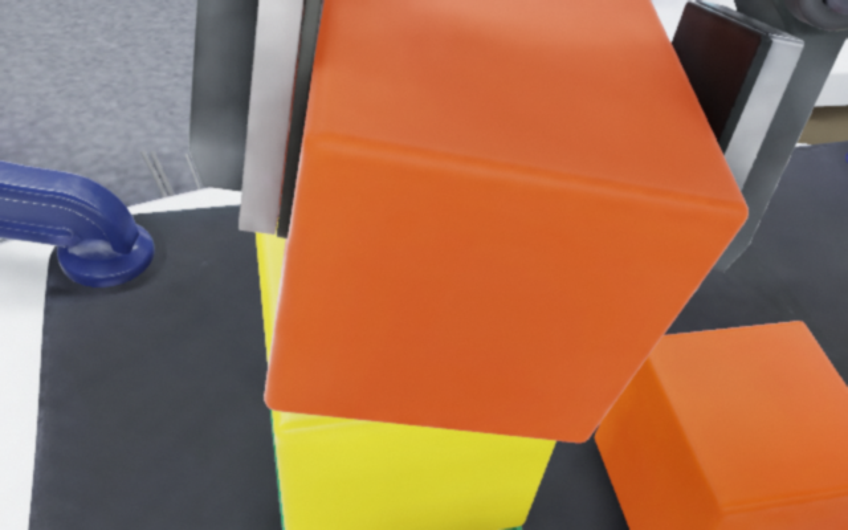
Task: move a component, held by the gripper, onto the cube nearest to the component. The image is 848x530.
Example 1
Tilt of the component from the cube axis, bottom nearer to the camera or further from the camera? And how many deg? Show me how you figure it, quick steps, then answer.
Bottom at (426, 305)
30 mm back along its center line: (474, 170)
If it were straight, that would be at (443, 167)
The difference has a component of 1.9 px further from the camera
At about 4.43 px/mm, that's 1.9 / 4.43 = 0.4 mm
Its top leans asin(0.4 / 30) = 1° that way, so its bottom points nearer to the camera
Final answer: 1° nearer

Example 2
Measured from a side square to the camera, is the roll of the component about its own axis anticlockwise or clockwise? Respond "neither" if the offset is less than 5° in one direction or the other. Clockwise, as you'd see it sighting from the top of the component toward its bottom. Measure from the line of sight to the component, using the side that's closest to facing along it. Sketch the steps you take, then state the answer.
Across its bottom, its midline runs from (279, 285) to (563, 323)
Square to the camera, that would run from (289, 255) to (563, 354)
So it's rolled about 17° anticlockwise
Final answer: Anticlockwise

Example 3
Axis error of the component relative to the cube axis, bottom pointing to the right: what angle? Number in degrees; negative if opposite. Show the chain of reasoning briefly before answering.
Bottom at (426, 305)
30 mm back along its center line: (474, 170)
If it were straight, that would be at (443, 167)
The difference has a component of 31.2 px to the right
At about 7.01 px/mm, that's 31.2 / 7.01 = 4.5 mm
Its top leans asin(4.5 / 30) = 9° that way, so its bottom points to the left
Final answer: -9

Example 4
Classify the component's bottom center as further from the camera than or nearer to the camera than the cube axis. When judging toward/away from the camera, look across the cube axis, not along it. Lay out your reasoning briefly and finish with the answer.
Bottom at (426, 305), cube at (403, 296)
Gap along the axis ≈ 4.5 mm
Pushed straight on, it lands at (424, 321)
Its miss has a component of 23.0 px nearer to the camera
Scale that way ≈ 4.3 px/mm
Offset = 23.0 / 4.3 = 5.3 mm
Final answer: Nearer

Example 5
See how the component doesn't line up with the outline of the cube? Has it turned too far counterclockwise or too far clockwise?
clockwise

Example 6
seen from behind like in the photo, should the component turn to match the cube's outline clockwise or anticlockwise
anticlockwise

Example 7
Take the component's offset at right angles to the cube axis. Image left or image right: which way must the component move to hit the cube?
Image left

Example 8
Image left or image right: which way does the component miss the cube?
Image right

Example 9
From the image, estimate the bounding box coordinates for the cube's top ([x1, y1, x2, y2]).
[253, 194, 579, 435]

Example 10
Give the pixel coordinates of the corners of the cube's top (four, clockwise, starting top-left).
(253, 214), (497, 194), (579, 393), (274, 435)

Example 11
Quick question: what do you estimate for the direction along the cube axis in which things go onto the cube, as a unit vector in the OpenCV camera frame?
[-0.08, 0.69, 0.72]

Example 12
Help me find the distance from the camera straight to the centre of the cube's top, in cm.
13.9 cm
